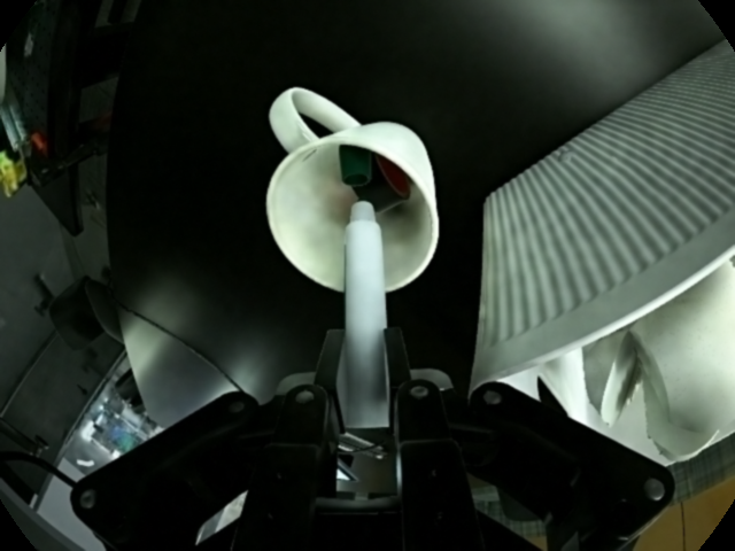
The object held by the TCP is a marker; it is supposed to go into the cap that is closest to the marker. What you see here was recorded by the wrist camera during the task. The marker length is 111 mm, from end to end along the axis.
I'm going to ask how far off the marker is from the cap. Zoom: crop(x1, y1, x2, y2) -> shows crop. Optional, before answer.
crop(300, 130, 430, 260)
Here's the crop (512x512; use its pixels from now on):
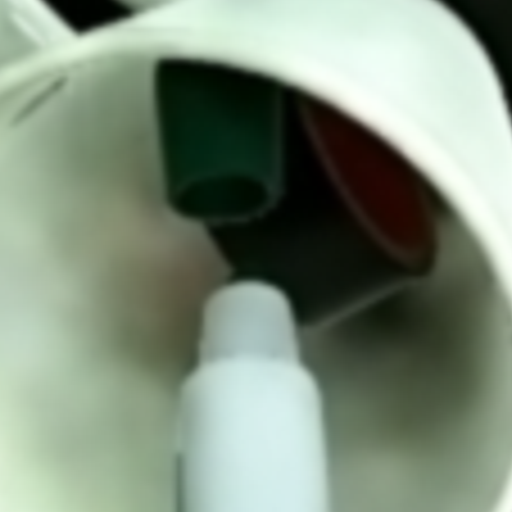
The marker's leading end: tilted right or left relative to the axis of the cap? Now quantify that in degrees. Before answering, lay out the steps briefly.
Leading end at (246, 267)
30 mm back along its center line: (251, 454)
If it were straight, that would be at (254, 482)
The difference has a component of 2.8 px left
At about 8.09 px/mm, that's 2.8 / 8.09 = 0.3 mm
Its back end leans asin(0.3 / 30) = 1° that way, so its leading end points right
So: Right, 1°
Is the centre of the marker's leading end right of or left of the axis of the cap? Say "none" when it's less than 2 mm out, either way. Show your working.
Leading end at (246, 267), cap at (223, 198)
Gap along the axis ≈ 12.6 mm
Pushed straight in, it lands at (244, 185)
Its miss has a component of 20.9 px right
Scale that way ≈ 7.17 px/mm
Offset = 20.9 / 7.17 = 2.9 mm
So: Right
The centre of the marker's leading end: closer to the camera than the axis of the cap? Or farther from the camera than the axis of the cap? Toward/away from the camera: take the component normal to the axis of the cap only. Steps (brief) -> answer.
Leading end at (246, 267), cap at (223, 198)
Gap along the axis ≈ 12.6 mm
Pushed straight in, it lands at (244, 185)
Its miss has a component of 11.9 px closer to the camera
Scale that way ≈ 3.34 px/mm
Offset = 11.9 / 3.34 = 3.6 mm
So: Closer
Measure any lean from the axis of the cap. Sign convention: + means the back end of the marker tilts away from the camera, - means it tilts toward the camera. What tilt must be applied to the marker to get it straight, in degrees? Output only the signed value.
+17
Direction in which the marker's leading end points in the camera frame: [-0.03, -0.90, 0.44]
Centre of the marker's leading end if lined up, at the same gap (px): (225, 278)
